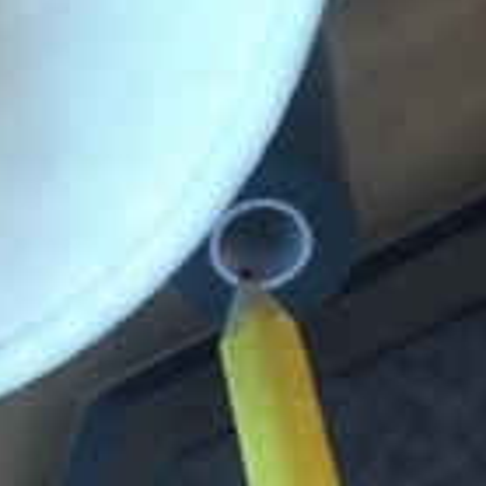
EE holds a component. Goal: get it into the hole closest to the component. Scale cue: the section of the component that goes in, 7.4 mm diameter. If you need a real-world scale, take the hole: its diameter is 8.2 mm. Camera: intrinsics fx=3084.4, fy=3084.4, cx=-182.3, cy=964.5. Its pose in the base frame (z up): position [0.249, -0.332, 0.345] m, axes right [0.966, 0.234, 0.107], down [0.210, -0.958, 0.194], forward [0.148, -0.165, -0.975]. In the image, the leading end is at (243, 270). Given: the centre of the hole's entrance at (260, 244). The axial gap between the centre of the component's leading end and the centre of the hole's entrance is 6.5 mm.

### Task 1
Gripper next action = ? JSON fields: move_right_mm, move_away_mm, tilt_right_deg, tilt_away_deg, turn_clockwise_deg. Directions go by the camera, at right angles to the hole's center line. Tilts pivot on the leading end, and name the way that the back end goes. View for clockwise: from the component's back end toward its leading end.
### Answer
{"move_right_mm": 1.8, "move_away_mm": 1.6, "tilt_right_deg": -3, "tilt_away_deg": 6, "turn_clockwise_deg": 0}
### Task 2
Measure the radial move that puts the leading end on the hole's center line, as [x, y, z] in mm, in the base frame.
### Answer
[2.3, -0.5, -0.3]
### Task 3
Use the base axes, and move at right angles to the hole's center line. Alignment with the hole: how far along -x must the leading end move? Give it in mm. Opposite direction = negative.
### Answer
-2.3
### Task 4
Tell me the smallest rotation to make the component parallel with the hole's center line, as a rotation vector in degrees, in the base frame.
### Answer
[7, 0, 0]
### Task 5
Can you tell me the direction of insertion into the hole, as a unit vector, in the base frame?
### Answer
[0.00, 0.56, -0.83]
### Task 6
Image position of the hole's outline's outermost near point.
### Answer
(256, 206)
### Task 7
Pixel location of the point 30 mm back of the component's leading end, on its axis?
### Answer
(278, 419)
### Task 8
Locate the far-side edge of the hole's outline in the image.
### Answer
(264, 282)
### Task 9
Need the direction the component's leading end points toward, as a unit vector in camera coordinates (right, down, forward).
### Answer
[0.01, -0.61, 0.80]
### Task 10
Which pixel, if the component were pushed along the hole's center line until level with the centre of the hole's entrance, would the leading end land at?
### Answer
(239, 233)
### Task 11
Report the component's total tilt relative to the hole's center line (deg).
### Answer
7°
